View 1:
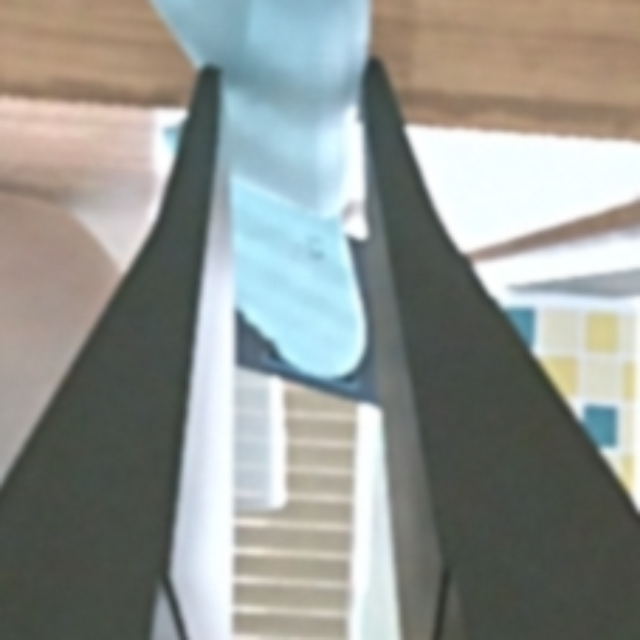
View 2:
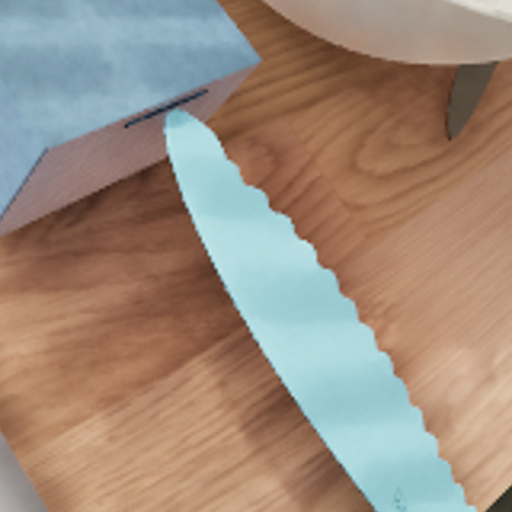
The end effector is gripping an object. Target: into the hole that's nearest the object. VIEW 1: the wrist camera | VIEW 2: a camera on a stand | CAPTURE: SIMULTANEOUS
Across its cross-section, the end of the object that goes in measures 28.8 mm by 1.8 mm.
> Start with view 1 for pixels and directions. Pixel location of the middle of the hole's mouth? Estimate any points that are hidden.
(310,370)
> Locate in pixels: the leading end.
(310,370)
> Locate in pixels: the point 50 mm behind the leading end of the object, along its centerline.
(305,329)
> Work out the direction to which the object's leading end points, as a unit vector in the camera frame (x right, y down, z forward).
[0.07, 0.41, 0.91]
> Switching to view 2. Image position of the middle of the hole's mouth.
(168,107)
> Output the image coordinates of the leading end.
(170,111)
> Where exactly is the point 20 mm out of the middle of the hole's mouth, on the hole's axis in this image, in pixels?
(215,172)
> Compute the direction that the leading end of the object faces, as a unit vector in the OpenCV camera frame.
[-0.51, -0.86, 0.01]
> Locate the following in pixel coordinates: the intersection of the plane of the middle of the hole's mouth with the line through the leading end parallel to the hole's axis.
(168,107)
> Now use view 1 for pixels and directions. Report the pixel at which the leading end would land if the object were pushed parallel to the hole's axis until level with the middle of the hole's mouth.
(310,370)
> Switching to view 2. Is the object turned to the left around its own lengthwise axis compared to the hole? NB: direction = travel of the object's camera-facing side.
no
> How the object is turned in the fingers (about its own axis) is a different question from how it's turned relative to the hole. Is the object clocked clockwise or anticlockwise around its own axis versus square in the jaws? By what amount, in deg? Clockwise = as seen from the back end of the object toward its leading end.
clockwise, 23 degrees
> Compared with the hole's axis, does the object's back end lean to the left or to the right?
left
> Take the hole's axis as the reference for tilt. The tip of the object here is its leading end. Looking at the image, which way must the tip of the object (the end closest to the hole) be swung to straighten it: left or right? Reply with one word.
left
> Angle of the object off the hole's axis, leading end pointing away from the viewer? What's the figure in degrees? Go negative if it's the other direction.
-14
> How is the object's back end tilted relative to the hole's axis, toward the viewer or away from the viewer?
away
